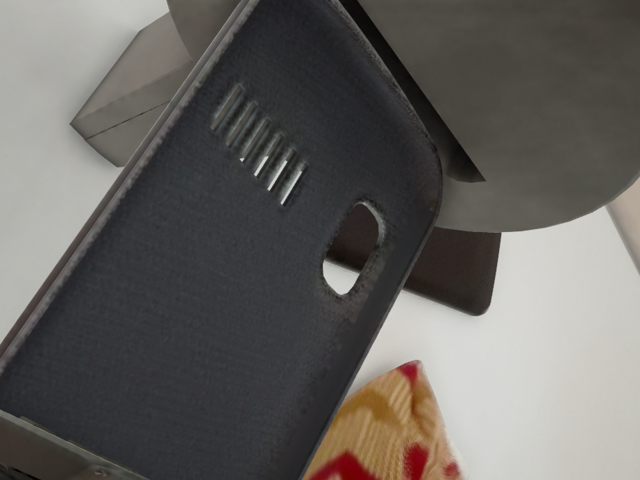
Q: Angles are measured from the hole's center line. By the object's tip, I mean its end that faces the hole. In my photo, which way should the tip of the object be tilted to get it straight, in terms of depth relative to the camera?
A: Away from the camera

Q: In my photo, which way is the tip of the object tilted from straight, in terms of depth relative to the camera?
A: Toward the camera

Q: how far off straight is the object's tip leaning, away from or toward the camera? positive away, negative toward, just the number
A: -5°

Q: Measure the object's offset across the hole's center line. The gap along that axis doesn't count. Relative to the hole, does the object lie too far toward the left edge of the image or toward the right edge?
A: It lies too far toward the left edge.

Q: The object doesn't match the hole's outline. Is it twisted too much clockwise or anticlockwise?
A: clockwise

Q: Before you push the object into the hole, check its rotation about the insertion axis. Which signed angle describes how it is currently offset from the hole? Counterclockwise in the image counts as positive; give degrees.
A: -5°

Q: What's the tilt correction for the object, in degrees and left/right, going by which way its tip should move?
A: 2° left
